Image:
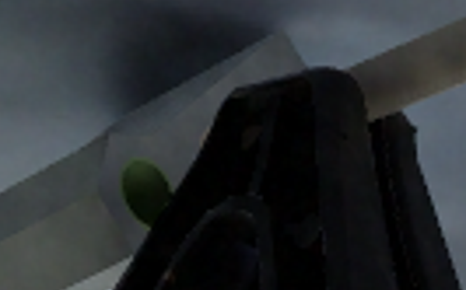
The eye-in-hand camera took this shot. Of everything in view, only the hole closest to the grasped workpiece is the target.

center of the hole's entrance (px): (148, 193)
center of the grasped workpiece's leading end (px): (217, 154)
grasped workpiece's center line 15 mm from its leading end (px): (337, 103)
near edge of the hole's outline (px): (127, 204)
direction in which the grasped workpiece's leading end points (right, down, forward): [-0.77, 0.41, 0.49]
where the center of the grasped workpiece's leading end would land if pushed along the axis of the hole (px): (128, 200)

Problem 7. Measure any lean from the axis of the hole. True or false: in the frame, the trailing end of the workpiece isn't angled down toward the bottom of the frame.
False

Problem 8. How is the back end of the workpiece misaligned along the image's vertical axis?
Tilted down

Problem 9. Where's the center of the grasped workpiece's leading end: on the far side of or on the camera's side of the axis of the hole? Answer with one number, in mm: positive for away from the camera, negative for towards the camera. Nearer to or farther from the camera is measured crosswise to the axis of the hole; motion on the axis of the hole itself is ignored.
-3.2

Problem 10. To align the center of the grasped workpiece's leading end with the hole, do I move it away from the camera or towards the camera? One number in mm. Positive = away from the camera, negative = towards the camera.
+3.2

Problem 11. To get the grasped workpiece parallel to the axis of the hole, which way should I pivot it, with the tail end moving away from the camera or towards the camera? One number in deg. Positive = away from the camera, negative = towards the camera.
0
